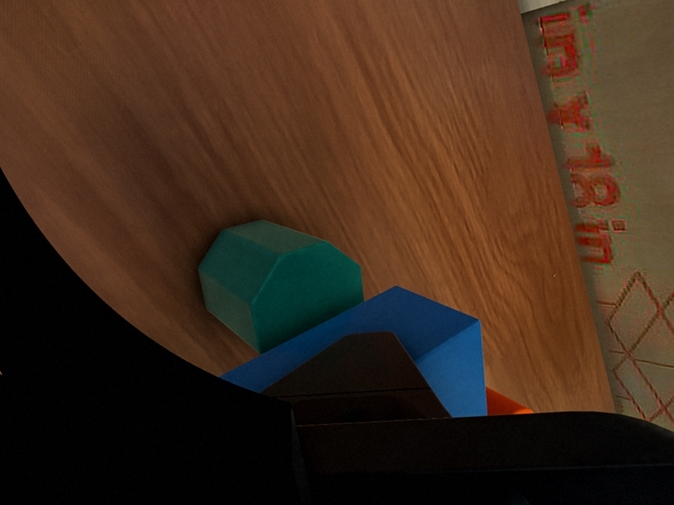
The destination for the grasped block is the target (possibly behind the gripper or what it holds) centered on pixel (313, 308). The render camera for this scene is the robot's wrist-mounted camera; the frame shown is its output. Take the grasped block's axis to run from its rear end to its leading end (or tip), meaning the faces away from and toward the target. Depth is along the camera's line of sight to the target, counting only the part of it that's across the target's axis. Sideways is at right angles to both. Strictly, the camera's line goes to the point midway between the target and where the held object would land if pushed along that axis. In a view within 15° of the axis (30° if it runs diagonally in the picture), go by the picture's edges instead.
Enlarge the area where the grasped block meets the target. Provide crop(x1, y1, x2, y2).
crop(160, 165, 500, 505)
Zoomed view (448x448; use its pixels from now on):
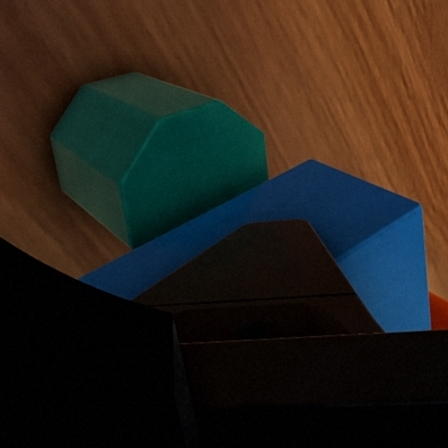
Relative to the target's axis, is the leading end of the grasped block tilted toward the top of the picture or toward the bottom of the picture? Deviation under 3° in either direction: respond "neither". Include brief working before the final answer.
Leading end at (205, 279)
10 mm back along its center line: (235, 302)
If it were straight, that would be at (235, 302)
The difference has a component of 0.6 px toward the bottom of the picture
At about 5.68 px/mm, that's 0.6 / 5.68 = 0.1 mm
Its rear end leans asin(0.1 / 10) = 1° that way, so its leading end points toward the top of the picture
Final answer: neither
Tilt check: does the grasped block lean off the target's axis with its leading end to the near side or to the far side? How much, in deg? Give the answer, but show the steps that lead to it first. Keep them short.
Leading end at (205, 279)
10 mm back along its center line: (235, 302)
If it were straight, that would be at (235, 302)
The difference has a component of 0.8 px to the far side
At about 3.98 px/mm, that's 0.8 / 3.98 = 0.2 mm
Its rear end leans asin(0.2 / 10) = 1° that way, so its leading end points to the near side
Final answer: near side, 1°
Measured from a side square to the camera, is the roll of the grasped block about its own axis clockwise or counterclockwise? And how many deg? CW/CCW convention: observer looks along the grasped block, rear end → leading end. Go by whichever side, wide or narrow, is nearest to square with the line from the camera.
clockwise, 31°
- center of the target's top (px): (202, 189)
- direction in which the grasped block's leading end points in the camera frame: [-0.57, -0.22, 0.79]
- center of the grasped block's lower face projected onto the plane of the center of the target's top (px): (176, 256)
